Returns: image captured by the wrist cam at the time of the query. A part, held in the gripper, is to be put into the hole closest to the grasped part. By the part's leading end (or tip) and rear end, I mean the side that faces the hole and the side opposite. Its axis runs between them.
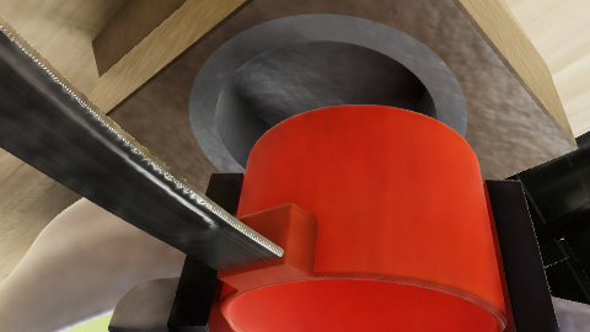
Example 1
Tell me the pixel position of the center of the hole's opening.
(324,130)
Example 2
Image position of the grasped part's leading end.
(360,167)
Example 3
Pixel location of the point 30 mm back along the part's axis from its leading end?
(358,299)
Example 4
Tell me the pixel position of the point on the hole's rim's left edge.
(216,124)
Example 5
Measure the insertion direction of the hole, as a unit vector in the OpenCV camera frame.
[0.10, -0.69, 0.72]
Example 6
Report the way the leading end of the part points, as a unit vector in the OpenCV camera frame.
[0.08, -0.79, 0.61]
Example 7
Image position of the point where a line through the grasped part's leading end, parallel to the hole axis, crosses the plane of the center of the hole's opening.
(360,129)
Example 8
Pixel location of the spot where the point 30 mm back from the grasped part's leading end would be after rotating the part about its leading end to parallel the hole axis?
(358,289)
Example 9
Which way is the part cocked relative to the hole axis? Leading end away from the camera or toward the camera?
toward
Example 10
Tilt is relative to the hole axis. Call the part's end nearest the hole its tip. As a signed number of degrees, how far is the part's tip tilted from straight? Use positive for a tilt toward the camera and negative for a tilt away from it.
+8.6°
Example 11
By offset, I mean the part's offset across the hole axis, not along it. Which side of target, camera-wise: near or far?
Near.
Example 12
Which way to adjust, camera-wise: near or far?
Far.
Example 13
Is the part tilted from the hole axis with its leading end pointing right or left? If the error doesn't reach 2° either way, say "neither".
neither
